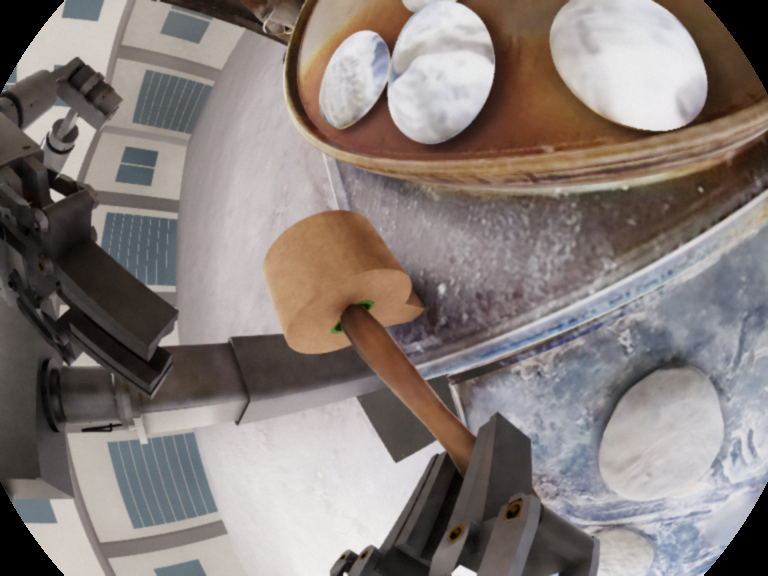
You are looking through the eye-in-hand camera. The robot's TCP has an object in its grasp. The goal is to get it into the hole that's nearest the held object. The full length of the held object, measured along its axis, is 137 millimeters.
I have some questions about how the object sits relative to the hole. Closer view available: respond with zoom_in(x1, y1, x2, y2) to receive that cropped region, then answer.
zoom_in(250, 260, 450, 460)
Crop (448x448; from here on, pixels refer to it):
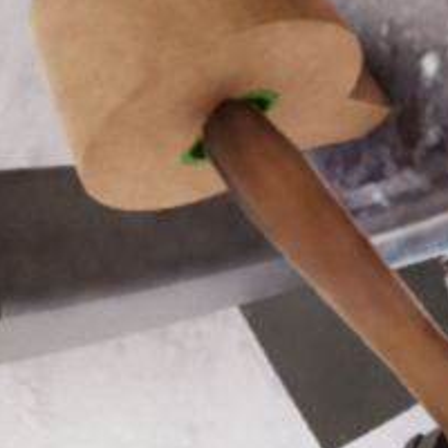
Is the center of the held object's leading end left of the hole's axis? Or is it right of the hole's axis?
left
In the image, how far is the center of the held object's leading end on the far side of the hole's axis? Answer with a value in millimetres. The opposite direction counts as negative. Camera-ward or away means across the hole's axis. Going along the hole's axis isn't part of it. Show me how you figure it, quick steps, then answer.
Leading end at (214, 110), hole at (229, 129)
Gap along the axis ≈ 1.1 mm
Pushed straight in, it lands at (212, 107)
Its miss has a component of 27.4 px closer to the camera
Scale that way ≈ 1.86 px/mm
Offset = 27.4 / 1.86 = 14.7 mm
Answer: -14.7
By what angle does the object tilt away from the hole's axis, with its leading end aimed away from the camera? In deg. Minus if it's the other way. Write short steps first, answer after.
If it were straight, the object would be seen about 63° from end-on
It's seen about 66° from end-on
Its rear end leans 66 - 63 = 3° farther from the camera, so its leading end points closer to the camera
Answer: -3
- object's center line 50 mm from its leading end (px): (355, 280)
